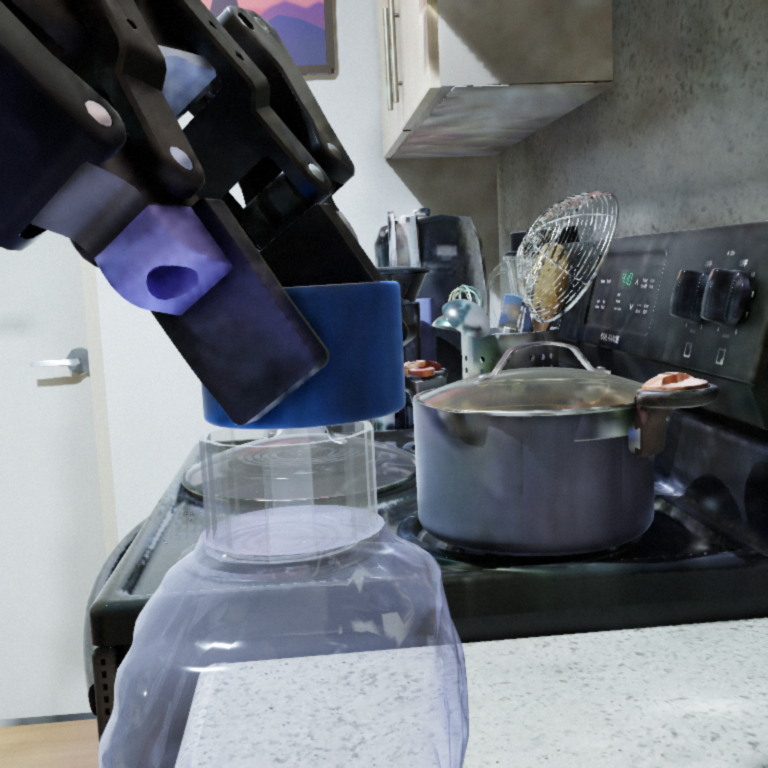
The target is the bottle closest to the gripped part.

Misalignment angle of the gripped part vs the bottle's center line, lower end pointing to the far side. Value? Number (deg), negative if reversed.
-1
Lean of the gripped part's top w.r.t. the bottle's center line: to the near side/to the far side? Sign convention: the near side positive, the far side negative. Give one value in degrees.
-1
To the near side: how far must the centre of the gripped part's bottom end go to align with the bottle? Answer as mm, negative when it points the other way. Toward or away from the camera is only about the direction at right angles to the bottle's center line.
1.1
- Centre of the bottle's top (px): x=286, y=430
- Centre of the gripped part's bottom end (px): x=305, y=414
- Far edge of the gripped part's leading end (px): x=304, y=402
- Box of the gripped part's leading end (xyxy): [204, 401, 406, 431]
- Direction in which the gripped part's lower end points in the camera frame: [0.05, 0.99, 0.11]
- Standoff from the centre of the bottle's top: 2.9 mm
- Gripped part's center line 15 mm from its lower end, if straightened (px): x=301, y=342
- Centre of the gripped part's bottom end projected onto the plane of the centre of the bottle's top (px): x=306, y=428
